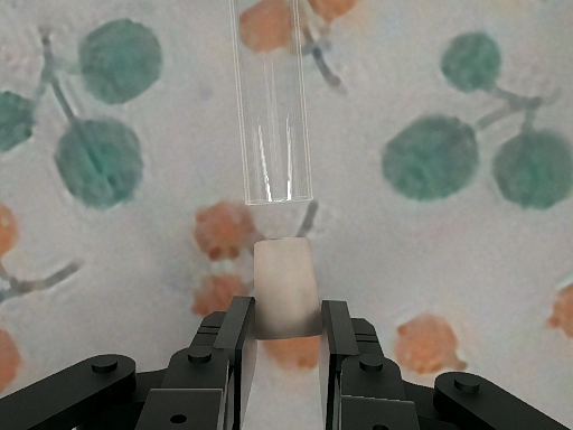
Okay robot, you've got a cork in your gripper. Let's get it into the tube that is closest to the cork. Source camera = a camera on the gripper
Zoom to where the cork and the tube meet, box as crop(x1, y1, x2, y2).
crop(140, 120, 360, 340)
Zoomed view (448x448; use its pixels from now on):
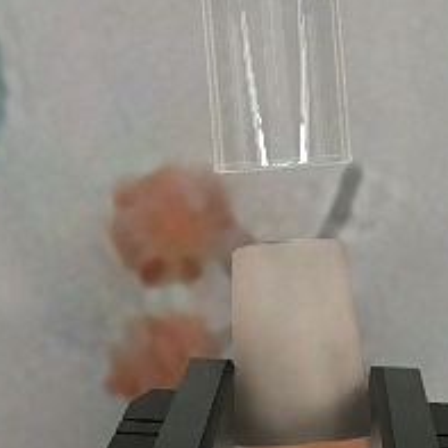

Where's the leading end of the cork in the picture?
(288, 246)

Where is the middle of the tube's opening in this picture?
(283, 167)

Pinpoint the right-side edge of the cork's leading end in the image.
(345, 241)

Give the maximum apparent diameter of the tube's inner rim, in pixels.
120 px

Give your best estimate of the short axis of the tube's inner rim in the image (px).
1 px

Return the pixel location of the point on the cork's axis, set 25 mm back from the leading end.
(302, 426)

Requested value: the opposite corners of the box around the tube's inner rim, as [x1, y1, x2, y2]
[224, 163, 343, 172]

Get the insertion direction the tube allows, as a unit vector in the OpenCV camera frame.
[-0.08, -1.00, -0.03]

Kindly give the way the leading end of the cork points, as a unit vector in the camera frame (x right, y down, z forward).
[-0.08, -0.98, 0.16]

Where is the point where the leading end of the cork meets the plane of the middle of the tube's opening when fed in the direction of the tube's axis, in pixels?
(282, 168)

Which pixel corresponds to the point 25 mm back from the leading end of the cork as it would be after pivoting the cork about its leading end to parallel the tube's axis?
(303, 421)

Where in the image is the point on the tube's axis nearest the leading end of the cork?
(290, 245)

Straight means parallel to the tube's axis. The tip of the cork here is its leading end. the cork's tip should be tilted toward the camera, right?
yes
